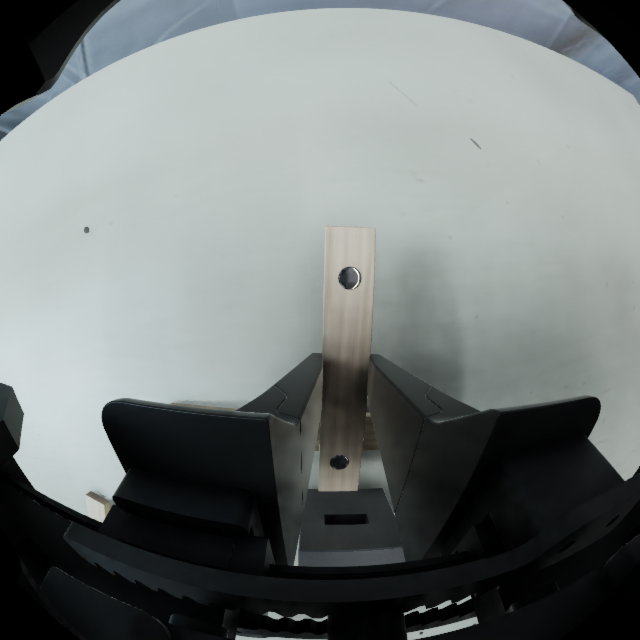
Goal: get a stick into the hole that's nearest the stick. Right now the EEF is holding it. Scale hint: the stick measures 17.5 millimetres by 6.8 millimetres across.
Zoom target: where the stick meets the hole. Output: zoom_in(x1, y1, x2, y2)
zoom_in(240, 360, 440, 560)
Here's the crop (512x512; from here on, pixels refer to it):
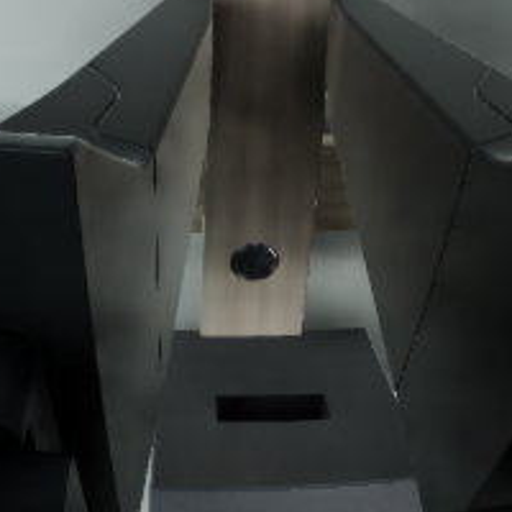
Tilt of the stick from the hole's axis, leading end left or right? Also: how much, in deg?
Left, 1.1 degrees
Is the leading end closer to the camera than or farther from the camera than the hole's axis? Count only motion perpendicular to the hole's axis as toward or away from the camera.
Farther
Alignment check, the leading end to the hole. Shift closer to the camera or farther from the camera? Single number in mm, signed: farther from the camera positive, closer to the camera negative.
-8
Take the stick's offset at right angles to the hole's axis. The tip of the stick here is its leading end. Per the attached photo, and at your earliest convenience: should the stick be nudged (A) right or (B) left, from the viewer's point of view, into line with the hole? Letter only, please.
A
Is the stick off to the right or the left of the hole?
It's off to the left.
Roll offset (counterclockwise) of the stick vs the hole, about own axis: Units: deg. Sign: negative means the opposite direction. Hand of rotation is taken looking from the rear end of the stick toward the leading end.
-0.1
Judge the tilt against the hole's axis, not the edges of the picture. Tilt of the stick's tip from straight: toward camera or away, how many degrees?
Away, 13.1°
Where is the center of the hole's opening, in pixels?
[272, 408]
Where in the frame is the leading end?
[250, 325]
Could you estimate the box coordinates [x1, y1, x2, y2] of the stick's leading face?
[200, 312, 301, 337]
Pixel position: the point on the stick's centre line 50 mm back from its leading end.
[266, 72]
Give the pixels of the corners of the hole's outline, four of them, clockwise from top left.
[215, 395], [324, 393], [331, 419], [216, 422]
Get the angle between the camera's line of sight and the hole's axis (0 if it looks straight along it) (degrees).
54.8 degrees
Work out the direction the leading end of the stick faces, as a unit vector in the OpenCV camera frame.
[-0.02, 0.99, 0.17]
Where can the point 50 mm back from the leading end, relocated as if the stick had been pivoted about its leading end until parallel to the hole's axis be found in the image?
[261, 53]
